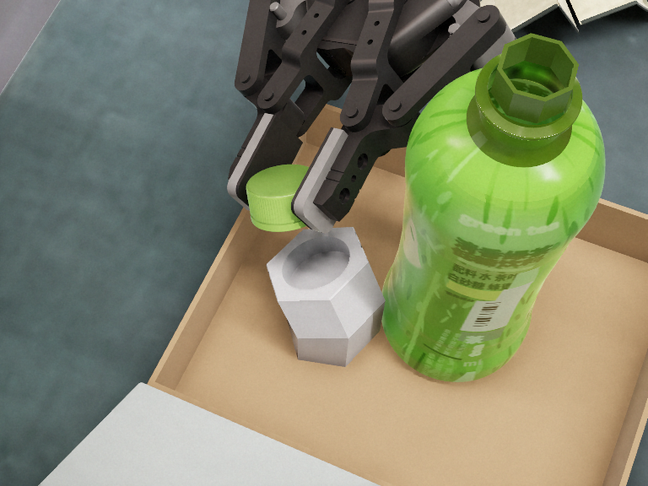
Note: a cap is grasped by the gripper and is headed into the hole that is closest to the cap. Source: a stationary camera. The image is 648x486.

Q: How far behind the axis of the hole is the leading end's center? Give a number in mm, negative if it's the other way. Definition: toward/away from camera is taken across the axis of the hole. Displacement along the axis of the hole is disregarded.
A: -1.0
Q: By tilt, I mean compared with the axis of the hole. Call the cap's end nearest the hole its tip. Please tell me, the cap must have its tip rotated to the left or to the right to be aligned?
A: To the right.
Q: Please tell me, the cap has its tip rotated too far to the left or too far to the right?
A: Too far to the left.
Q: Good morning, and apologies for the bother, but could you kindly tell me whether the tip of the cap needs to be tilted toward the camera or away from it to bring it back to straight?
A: Away
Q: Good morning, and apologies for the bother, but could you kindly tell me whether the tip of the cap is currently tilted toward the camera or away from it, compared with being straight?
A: Toward
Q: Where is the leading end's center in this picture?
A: (287, 213)
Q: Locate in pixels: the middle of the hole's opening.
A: (315, 262)
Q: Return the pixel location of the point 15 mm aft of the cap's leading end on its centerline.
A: (281, 181)
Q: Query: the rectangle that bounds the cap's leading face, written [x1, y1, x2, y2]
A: [251, 196, 323, 232]
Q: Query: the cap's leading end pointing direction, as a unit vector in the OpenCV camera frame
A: [0.14, 0.86, 0.49]
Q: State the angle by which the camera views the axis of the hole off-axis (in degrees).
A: 48 degrees
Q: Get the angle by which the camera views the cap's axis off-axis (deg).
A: 62 degrees
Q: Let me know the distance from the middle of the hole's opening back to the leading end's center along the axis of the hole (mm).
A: 32.0 mm
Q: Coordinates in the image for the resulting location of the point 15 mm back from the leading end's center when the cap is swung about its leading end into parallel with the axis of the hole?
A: (274, 187)
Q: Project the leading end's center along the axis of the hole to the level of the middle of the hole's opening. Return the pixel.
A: (312, 265)
